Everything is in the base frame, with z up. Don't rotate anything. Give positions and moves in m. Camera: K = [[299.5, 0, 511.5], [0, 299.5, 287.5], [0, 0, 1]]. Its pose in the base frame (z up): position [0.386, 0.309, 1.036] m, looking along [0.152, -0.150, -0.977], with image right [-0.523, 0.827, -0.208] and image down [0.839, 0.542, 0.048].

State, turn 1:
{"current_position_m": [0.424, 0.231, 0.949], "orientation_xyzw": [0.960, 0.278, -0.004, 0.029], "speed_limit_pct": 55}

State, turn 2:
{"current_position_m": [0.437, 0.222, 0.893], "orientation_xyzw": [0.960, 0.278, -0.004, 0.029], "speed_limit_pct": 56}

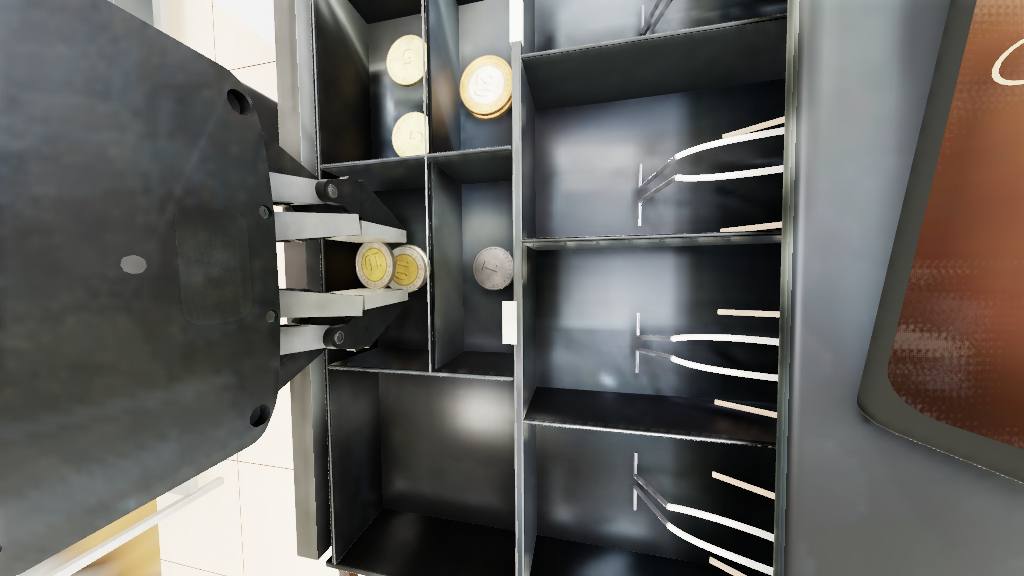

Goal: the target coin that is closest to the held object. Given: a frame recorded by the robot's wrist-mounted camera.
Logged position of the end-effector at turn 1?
[0.424, 0.231, 0.949]
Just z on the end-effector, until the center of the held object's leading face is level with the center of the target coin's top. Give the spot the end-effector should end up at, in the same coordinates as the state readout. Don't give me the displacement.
[0.437, 0.222, 0.881]
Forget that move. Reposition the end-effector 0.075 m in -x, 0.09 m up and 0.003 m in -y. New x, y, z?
[0.362, 0.219, 0.983]
